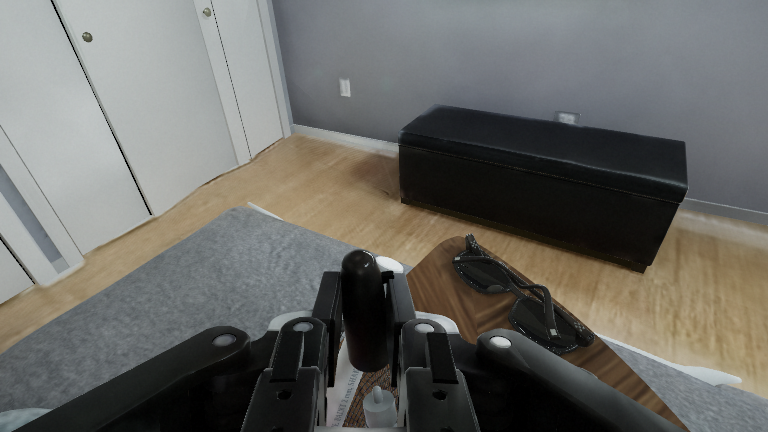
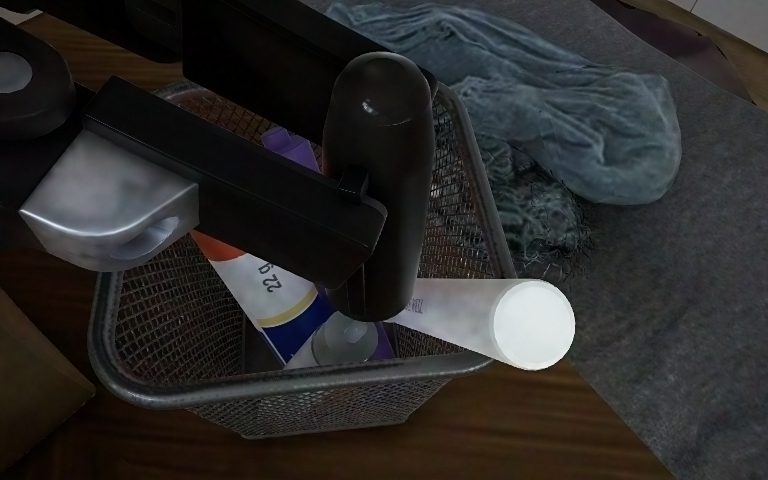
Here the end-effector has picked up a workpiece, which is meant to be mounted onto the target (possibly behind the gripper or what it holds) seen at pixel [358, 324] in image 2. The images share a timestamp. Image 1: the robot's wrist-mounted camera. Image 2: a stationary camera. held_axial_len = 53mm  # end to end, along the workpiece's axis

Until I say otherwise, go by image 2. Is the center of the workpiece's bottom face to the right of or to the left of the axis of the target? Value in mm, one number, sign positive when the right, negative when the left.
2
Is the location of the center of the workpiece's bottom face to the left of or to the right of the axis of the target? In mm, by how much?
2 mm right
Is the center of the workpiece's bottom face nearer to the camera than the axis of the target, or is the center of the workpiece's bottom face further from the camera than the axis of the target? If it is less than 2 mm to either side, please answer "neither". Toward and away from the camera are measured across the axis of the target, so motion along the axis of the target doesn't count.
neither
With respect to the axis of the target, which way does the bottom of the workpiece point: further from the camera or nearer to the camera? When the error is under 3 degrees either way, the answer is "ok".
ok
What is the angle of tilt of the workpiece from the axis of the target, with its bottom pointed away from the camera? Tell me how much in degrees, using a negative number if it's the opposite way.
1
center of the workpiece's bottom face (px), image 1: (370, 353)
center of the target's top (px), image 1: (376, 388)
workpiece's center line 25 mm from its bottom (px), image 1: (365, 311)
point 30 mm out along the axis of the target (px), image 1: (369, 345)
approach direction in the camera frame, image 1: [0.09, 0.82, 0.56]
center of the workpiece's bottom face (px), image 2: (369, 280)
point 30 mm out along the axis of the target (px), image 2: (360, 258)
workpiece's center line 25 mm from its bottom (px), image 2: (374, 208)
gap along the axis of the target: 22 mm
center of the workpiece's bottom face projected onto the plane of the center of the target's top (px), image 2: (367, 326)
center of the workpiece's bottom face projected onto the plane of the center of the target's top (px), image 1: (375, 384)
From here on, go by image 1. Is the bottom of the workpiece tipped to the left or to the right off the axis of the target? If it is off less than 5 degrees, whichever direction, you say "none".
none
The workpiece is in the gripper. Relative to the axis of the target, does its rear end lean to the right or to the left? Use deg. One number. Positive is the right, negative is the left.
1
